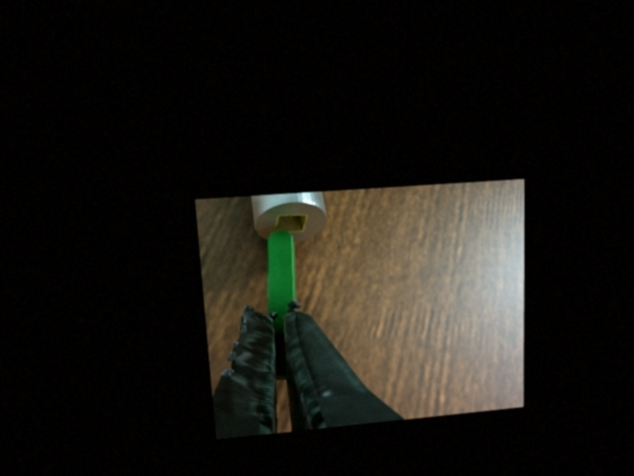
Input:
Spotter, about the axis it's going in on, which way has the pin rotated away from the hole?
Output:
Counterclockwise
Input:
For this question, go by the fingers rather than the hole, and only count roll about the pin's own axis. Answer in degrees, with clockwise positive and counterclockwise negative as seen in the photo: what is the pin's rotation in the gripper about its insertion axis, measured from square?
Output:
-8°
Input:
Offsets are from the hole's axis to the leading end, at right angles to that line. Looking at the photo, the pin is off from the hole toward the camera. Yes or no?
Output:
Yes
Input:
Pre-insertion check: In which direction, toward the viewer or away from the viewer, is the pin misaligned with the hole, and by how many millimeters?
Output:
Toward the viewer, 0.8 mm
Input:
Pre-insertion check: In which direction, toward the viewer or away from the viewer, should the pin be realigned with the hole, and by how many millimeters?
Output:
Away from the viewer, 0.8 mm
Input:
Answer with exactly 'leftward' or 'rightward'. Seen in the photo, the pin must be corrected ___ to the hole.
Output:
rightward
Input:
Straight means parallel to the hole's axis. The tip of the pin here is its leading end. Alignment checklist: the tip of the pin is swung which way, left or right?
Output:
right
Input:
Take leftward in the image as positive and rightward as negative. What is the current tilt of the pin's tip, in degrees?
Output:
-6°
